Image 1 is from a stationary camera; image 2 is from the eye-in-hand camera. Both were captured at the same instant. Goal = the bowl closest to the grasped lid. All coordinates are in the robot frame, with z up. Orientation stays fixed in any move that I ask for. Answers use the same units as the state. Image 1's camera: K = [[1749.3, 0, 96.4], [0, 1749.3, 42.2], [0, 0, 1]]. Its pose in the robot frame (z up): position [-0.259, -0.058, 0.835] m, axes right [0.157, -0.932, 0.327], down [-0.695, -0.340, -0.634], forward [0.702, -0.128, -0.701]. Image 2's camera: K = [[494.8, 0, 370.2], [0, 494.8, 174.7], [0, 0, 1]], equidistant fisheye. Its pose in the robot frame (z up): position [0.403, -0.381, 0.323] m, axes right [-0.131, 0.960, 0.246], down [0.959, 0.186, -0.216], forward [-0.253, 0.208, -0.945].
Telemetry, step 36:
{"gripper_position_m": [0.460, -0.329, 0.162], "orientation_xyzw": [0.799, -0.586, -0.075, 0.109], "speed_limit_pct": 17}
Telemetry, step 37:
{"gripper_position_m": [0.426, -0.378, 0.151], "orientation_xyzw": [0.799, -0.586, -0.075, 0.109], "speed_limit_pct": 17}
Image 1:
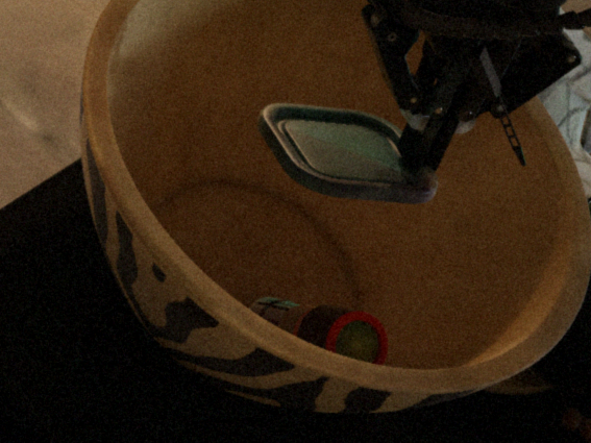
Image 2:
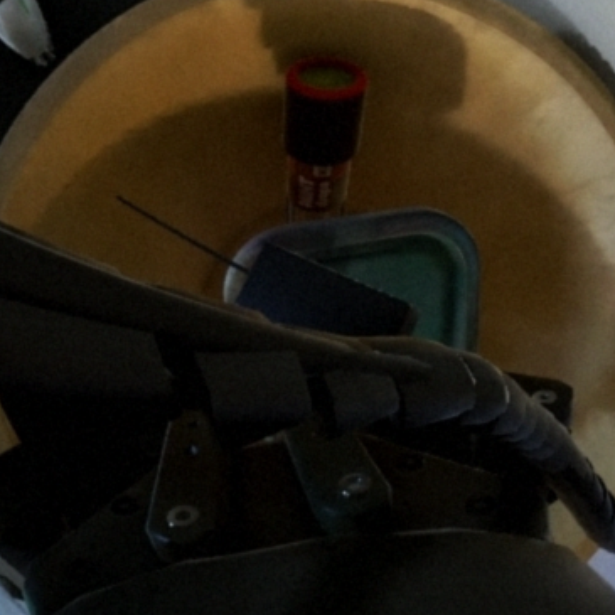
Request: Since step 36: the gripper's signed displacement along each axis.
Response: [-0.034, -0.049, -0.011]
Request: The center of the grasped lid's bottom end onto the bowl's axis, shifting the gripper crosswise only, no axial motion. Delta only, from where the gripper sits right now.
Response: [0.000, 0.003, 0.000]
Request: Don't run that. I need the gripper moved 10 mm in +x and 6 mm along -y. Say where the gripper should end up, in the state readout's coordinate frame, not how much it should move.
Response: [0.436, -0.384, 0.151]
